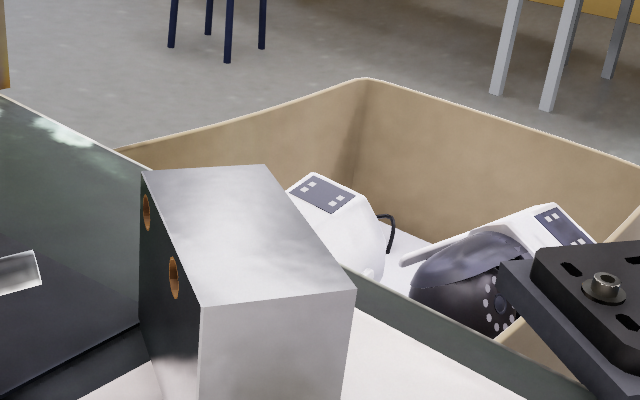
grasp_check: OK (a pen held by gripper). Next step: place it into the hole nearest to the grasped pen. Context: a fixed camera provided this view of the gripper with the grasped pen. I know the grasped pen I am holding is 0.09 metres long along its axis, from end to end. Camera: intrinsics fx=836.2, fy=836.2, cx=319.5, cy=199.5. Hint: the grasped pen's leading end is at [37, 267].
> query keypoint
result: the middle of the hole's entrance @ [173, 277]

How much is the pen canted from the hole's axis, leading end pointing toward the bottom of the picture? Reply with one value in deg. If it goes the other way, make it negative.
-9.6
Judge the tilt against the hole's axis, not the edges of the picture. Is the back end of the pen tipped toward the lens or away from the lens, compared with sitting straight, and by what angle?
Away from the lens, 5.6°
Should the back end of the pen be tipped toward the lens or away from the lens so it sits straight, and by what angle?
Toward the lens, 5.6°
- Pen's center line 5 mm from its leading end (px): [17, 272]
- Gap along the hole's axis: 35.4 mm
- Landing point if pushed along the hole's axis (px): [171, 254]
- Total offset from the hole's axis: 6.5 mm
